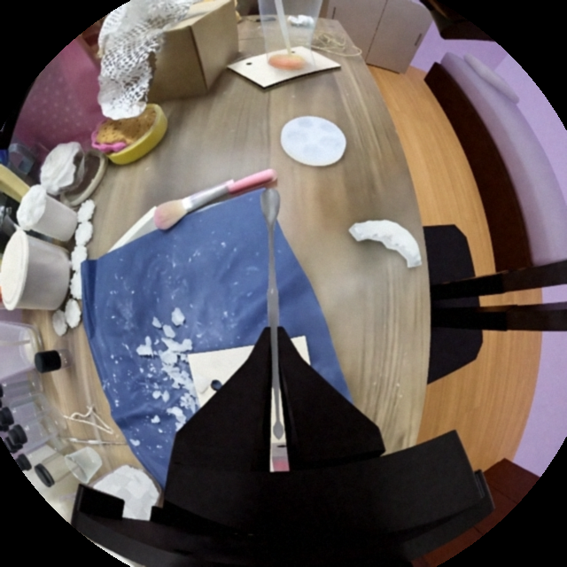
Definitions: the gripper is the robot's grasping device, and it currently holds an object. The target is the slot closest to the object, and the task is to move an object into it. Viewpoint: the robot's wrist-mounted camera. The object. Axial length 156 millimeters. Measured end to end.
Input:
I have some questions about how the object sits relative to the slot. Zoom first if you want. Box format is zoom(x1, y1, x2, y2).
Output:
zoom(220, 380, 320, 480)
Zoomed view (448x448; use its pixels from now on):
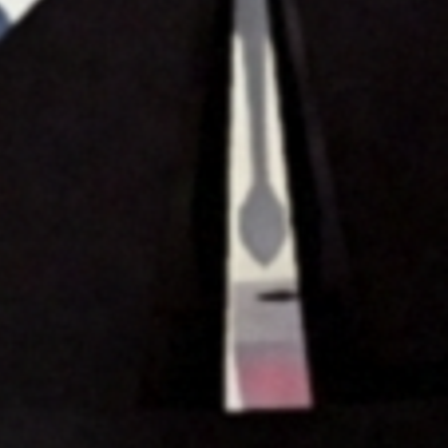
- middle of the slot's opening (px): x=280, y=296
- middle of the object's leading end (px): x=265, y=268
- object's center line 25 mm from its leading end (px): x=259, y=161
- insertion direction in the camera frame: [0.03, 0.97, 0.24]
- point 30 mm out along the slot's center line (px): x=272, y=186
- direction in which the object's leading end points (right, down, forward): [0.02, 0.99, 0.17]
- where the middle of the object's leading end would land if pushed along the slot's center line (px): x=267, y=300
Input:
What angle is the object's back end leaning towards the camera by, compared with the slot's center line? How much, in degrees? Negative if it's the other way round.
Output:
-4
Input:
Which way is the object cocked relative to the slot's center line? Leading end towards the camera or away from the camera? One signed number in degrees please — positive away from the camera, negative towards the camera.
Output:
-4
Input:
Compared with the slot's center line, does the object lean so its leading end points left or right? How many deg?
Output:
1° left
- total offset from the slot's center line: 2 mm
